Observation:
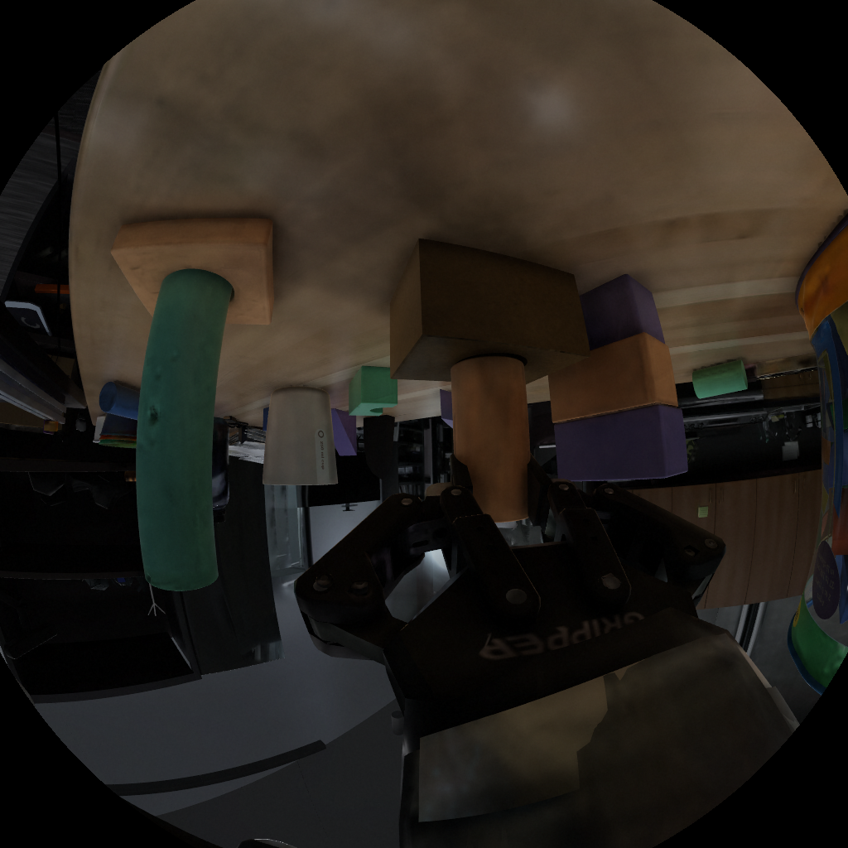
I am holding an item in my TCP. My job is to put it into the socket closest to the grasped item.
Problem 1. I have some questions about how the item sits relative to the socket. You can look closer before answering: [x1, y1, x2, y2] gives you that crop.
[410, 310, 670, 570]
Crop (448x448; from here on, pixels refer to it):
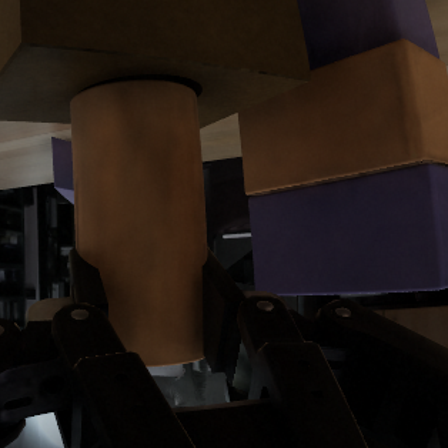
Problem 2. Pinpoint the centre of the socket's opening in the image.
(138, 95)
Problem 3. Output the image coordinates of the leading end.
(133, 99)
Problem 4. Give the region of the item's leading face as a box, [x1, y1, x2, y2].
[70, 78, 195, 116]
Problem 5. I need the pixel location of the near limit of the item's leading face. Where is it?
(131, 79)
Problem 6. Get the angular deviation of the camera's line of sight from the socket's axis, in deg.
73°
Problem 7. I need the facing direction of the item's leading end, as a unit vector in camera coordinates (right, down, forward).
[-0.02, -0.99, 0.13]
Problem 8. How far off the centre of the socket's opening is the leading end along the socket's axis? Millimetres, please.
1.6 mm
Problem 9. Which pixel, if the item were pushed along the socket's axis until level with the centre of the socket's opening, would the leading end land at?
(132, 94)
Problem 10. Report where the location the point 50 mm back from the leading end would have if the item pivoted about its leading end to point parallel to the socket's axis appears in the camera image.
(144, 268)
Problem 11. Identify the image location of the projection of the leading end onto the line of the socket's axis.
(139, 101)
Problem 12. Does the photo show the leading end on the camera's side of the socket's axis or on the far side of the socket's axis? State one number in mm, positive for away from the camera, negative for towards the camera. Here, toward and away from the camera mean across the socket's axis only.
-1.9
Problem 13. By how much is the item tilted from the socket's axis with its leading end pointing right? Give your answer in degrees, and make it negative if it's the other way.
+1
